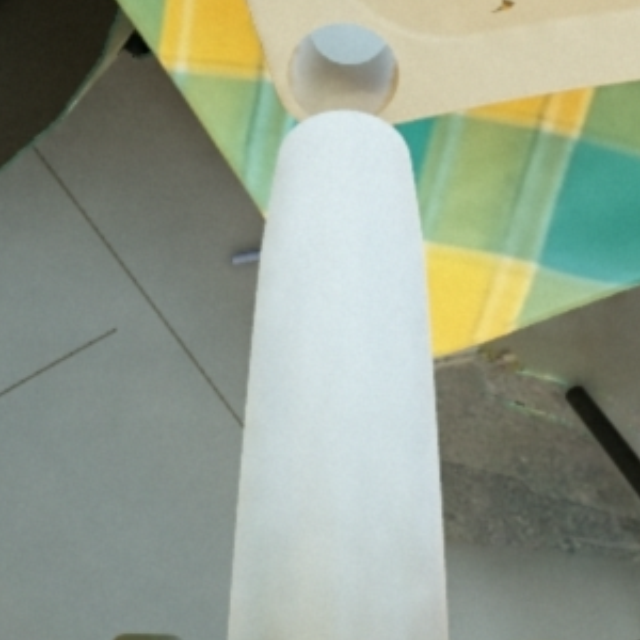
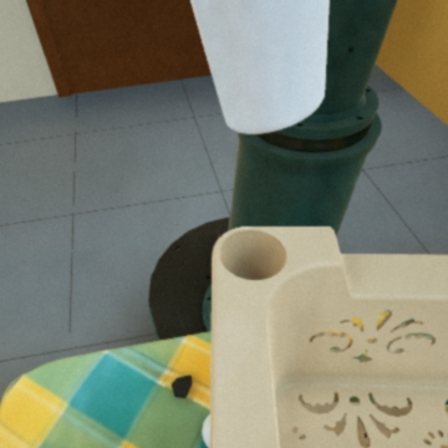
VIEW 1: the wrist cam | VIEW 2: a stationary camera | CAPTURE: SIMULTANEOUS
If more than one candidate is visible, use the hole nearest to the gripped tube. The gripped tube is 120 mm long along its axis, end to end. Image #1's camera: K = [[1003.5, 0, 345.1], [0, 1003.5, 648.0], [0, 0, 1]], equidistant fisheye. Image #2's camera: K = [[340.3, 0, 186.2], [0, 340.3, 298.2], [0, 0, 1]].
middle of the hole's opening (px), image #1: (342, 75)
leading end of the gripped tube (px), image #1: (343, 161)
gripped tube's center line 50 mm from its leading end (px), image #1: (339, 520)
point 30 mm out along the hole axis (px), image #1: (332, 142)
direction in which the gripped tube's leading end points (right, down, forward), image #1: [0.01, -0.90, 0.43]
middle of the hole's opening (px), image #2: (252, 253)
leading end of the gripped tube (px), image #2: (272, 107)
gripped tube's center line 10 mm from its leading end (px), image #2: (263, 32)
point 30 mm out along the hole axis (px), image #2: (271, 136)
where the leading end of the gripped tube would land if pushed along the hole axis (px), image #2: (249, 258)
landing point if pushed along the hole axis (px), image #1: (354, 77)
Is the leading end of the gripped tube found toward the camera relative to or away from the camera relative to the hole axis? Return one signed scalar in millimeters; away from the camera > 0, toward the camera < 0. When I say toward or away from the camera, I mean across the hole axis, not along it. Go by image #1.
+0.2
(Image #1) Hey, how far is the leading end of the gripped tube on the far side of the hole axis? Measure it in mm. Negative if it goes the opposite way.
+0.2
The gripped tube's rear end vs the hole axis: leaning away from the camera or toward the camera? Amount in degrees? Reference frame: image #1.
away, 15°
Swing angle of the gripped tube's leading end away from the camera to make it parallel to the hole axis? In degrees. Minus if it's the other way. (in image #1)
+15
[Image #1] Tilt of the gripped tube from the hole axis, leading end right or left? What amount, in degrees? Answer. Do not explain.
left, 4°
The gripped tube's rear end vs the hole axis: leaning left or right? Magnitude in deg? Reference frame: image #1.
right, 4°
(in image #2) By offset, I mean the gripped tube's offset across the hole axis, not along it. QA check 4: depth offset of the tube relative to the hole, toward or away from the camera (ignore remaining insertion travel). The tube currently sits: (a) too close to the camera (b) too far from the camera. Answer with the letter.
a
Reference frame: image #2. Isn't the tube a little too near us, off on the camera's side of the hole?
Yes
